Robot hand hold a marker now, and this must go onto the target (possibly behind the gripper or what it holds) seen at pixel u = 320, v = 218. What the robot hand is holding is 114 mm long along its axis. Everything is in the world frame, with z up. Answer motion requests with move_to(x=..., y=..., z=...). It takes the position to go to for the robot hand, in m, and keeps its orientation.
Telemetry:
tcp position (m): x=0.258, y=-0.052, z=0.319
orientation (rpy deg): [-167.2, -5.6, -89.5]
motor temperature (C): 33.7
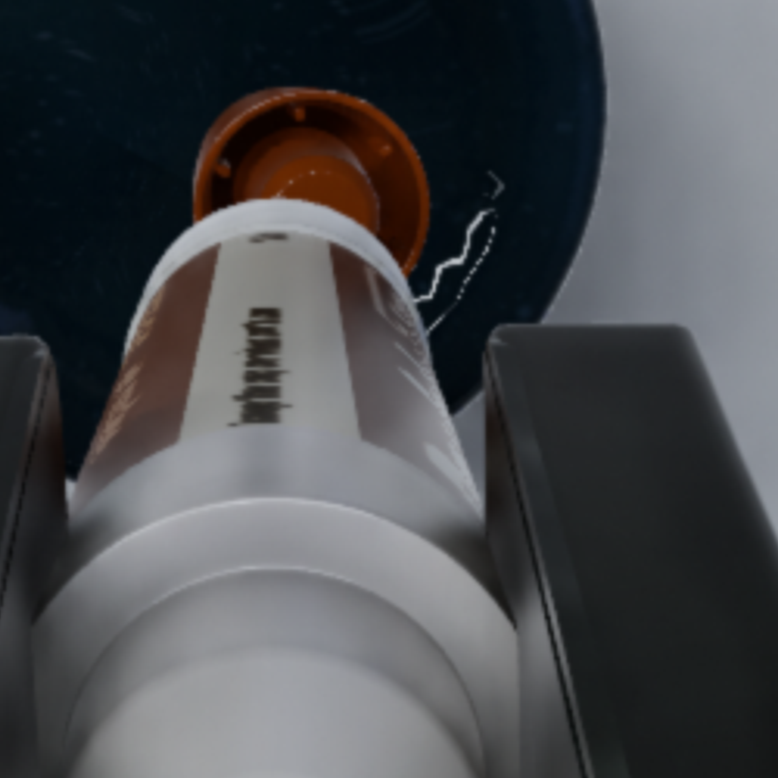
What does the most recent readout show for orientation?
[-167.2, -5.6, -89.5]
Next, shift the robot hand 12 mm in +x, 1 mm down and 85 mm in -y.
move_to(x=0.270, y=-0.137, z=0.318)
